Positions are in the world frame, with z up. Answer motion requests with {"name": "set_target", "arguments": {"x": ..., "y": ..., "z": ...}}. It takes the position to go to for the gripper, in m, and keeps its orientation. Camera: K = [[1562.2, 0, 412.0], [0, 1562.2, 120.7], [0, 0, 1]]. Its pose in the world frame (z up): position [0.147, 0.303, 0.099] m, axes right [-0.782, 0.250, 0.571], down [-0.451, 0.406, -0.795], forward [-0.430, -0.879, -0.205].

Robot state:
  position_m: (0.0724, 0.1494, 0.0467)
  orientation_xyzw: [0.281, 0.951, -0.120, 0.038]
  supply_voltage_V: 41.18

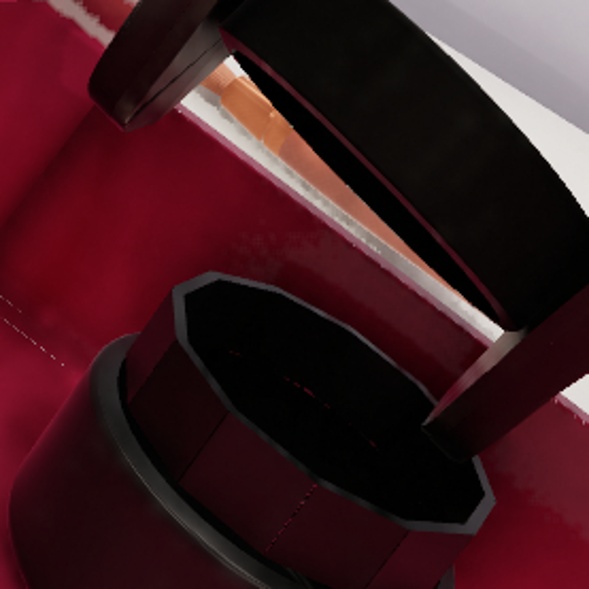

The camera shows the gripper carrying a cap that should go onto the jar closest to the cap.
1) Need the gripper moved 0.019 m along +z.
{"name": "set_target", "arguments": {"x": 0.0724, "y": 0.1494, "z": 0.0657}}
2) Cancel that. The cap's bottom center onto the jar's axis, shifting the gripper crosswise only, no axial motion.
{"name": "set_target", "arguments": {"x": 0.0667, "y": 0.1617, "z": 0.0467}}
